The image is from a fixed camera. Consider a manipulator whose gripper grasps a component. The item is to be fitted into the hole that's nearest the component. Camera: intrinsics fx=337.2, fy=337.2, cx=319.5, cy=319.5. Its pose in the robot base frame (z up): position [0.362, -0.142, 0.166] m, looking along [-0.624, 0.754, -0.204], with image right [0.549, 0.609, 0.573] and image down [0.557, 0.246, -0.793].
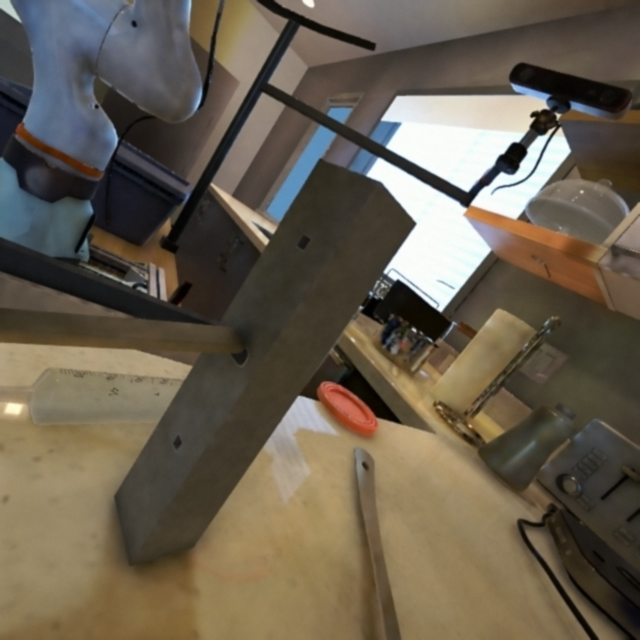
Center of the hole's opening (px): (236, 349)
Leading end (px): (240, 340)
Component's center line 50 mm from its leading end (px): (101, 331)
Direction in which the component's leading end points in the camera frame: [0.68, 0.10, 0.73]
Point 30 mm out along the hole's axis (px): (167, 333)
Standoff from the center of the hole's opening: 0 mm
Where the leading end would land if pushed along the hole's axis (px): (240, 340)
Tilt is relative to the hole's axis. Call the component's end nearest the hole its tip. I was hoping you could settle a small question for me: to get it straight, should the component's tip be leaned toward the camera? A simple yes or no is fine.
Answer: No
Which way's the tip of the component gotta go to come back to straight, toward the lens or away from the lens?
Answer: Away
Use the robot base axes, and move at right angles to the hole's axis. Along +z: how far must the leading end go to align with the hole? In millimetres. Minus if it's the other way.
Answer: -4
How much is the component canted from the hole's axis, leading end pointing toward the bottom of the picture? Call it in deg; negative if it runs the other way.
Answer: -9
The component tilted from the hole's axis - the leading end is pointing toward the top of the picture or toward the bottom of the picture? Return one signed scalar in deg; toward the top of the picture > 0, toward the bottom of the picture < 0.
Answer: 9
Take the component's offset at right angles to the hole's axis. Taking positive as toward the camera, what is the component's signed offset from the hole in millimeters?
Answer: +1 mm
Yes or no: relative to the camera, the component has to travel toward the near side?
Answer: No
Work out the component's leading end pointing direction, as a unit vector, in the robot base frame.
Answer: [-0.03, 0.99, 0.16]
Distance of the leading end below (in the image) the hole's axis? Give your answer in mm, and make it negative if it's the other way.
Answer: -4
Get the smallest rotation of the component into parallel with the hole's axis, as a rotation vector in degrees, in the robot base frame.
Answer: [-9, 0, -1]
